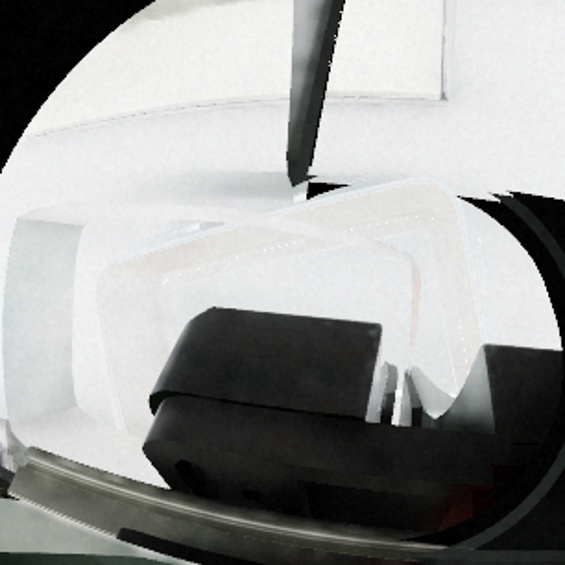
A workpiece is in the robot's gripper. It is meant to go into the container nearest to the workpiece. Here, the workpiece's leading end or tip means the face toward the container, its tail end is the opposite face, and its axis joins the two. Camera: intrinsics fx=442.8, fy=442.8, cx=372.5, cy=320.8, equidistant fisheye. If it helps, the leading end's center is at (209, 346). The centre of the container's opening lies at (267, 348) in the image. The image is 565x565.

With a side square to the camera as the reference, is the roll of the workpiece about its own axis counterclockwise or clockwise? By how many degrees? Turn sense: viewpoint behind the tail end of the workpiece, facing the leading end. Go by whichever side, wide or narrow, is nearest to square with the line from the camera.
24 degrees clockwise
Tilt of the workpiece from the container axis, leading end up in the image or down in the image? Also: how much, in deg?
2 degrees up
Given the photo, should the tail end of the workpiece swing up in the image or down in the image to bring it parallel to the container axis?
up
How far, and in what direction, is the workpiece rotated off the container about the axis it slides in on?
19 degrees clockwise
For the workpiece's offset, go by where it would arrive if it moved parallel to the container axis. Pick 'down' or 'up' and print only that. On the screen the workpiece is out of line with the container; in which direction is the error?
up
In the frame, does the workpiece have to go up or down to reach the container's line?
It has to go down in the frame.
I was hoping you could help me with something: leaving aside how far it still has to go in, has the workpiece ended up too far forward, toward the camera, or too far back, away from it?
back
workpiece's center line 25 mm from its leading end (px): (181, 355)
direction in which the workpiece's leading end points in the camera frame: [0.13, -0.09, 0.99]
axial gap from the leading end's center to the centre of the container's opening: 6 mm
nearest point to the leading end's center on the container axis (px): (262, 350)
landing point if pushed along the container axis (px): (215, 345)
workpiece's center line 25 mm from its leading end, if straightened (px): (181, 352)
